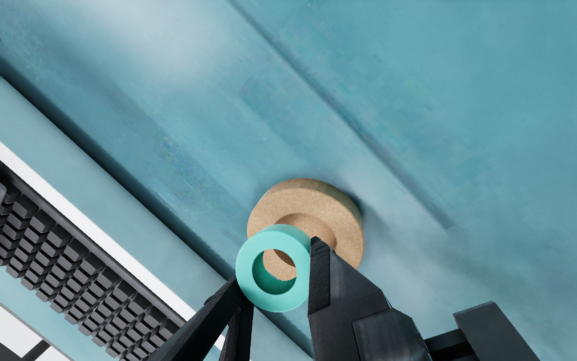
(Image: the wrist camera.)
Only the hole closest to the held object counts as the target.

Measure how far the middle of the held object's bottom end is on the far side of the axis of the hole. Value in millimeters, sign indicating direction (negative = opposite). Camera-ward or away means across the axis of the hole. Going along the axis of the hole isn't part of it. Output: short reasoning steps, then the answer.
Leading end at [282, 260], hole at [302, 242]
Gap along the axis ≈ 30.1 mm
Pushed straight in, it lands at [294, 231]
Its miss has a component of 7.3 px towards the camera
Scale that way ≈ 1.19 px/mm
Offset = 7.3 / 1.19 = 6.1 mm
Answer: -6.1
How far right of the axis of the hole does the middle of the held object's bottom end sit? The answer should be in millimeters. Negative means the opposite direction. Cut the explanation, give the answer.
-8.0
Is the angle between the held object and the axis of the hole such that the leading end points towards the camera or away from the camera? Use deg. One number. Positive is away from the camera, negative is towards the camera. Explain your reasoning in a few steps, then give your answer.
Leading end at [282, 260]
10 mm back along its center line: [278, 266]
If it were straight, that would be at [277, 272]
The difference has a component of 4.8 px towards the camera
At about 1.37 px/mm, that's 4.8 / 1.37 = 3.5 mm
Its back end leans asin(3.5 / 10) = 20° that way, so its leading end points away from the camera
Answer: 20
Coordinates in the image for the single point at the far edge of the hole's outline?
[293, 266]
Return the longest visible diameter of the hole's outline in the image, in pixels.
68 px
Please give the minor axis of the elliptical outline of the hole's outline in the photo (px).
55 px
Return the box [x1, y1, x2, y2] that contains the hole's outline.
[270, 212, 337, 269]
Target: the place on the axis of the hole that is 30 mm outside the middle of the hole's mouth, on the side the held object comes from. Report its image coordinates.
[292, 272]
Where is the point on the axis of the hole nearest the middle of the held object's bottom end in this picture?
[292, 272]
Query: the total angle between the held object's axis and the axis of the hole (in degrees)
21 degrees
